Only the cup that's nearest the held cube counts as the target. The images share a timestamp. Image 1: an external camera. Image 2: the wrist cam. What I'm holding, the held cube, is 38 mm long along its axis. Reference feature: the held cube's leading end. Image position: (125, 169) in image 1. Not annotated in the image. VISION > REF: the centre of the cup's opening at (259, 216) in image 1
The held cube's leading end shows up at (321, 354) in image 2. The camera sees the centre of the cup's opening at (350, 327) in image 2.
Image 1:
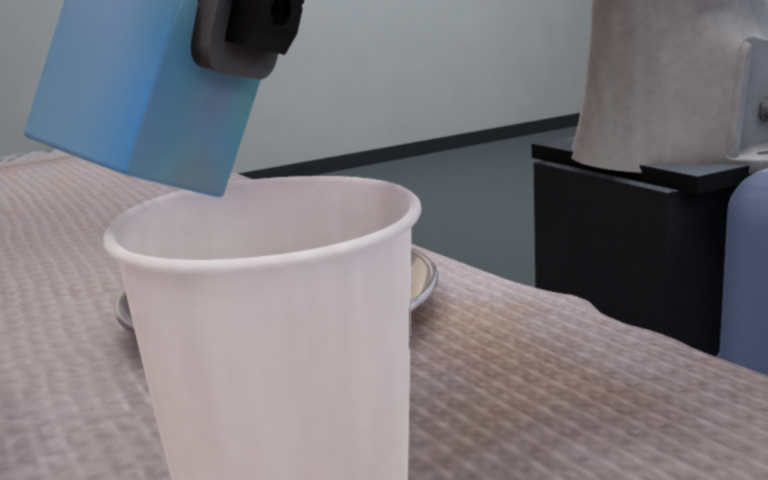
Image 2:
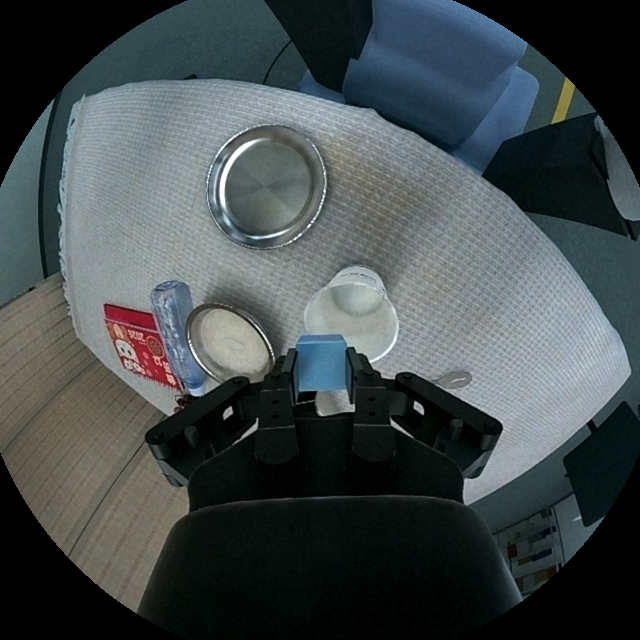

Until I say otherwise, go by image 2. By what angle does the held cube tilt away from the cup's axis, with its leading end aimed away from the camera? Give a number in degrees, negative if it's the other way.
25
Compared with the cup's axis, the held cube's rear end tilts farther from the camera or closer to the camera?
Closer
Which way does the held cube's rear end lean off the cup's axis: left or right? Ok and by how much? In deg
6 degrees right
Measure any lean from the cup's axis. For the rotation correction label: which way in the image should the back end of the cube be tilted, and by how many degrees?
Left, 6°
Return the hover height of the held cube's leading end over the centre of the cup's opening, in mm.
14.1
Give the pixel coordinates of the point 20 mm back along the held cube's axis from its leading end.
(321, 360)
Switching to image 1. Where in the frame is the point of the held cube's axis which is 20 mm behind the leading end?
(153, 83)
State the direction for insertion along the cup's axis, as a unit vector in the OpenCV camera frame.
[0.07, 0.96, 0.29]
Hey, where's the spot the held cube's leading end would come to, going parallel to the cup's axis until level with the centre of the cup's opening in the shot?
(135, 229)
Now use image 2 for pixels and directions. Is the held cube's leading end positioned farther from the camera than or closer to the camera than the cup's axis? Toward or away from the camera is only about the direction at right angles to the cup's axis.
Farther
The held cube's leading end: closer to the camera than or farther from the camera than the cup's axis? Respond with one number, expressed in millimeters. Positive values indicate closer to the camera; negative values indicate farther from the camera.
-22.8
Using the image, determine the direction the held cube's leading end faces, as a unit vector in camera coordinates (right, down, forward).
[0.00, -0.08, 1.00]
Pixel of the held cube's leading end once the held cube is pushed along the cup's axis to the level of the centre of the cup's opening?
(324, 344)
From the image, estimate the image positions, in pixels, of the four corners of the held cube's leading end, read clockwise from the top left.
(300, 335), (341, 333), (342, 373), (302, 374)
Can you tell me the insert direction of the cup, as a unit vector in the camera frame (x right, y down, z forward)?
[0.20, -0.46, 0.87]
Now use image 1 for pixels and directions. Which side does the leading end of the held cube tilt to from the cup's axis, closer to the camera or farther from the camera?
Closer
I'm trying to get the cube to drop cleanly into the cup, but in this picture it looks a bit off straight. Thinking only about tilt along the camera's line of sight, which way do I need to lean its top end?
Toward the camera
